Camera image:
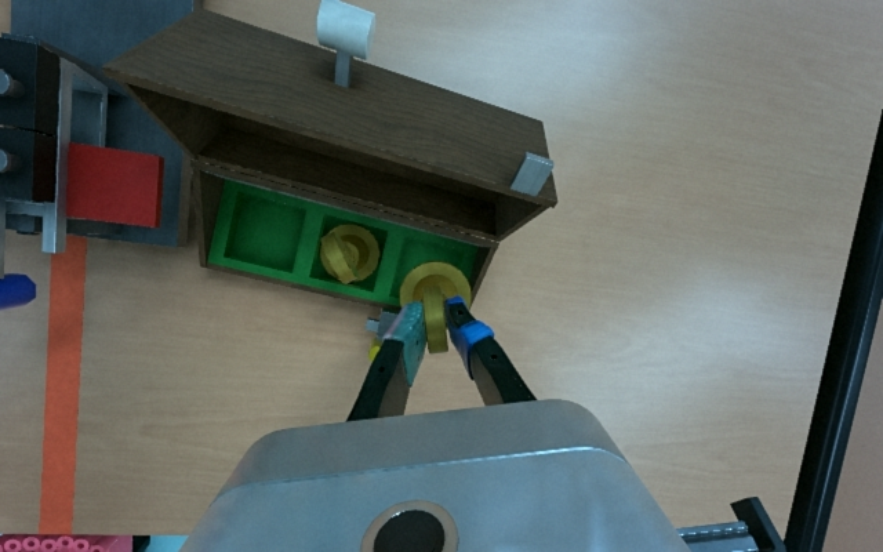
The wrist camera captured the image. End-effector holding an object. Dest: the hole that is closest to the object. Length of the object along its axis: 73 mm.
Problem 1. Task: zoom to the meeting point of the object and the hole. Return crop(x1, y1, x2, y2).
crop(350, 230, 520, 400)
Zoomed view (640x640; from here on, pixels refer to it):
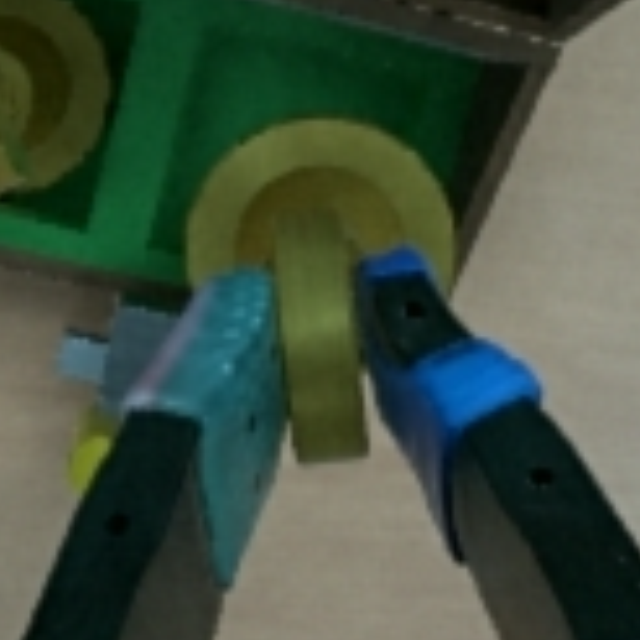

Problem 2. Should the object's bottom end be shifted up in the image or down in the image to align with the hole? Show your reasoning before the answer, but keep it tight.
Leading end at (320, 244), hole at (289, 161)
Gap along the axis ≈ 45.2 mm
Pushed straight in, it lands at (290, 205)
Its miss has a component of 44.7 px down in the image
Scale that way ≈ 5.42 px/mm
Offset = 44.7 / 5.42 = 8.2 mm
=> Up

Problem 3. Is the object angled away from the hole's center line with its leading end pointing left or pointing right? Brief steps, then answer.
Leading end at (320, 244)
50 mm back along its center line: (320, 316)
If it were straight, that would be at (372, 311)
The difference has a component of 51.7 px left
At about 8.46 px/mm, that's 51.7 / 8.46 = 6.1 mm
Its tail end leans asin(6.1 / 50) = 7° that way, so its leading end points right
=> Right

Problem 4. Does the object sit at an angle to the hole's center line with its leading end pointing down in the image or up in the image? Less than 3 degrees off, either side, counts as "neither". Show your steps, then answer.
Leading end at (320, 244)
50 mm back along its center line: (320, 316)
If it were straight, that would be at (372, 311)
The difference has a component of 4.4 px down in the image
At about 8.39 px/mm, that's 4.4 / 8.39 = 0.5 mm
Its tail end leans asin(0.5 / 50) = 1° that way, so its leading end points up in the image
=> neither

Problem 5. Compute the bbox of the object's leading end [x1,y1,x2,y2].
[189, 113, 451, 372]

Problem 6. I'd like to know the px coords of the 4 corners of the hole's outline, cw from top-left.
(203, 15), (432, 75), (372, 301), (144, 247)

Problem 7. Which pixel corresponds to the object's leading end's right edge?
(451, 244)

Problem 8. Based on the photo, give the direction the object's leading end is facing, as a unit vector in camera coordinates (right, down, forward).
[-0.02, -0.12, 0.99]

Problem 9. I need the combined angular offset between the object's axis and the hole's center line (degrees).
7 degrees
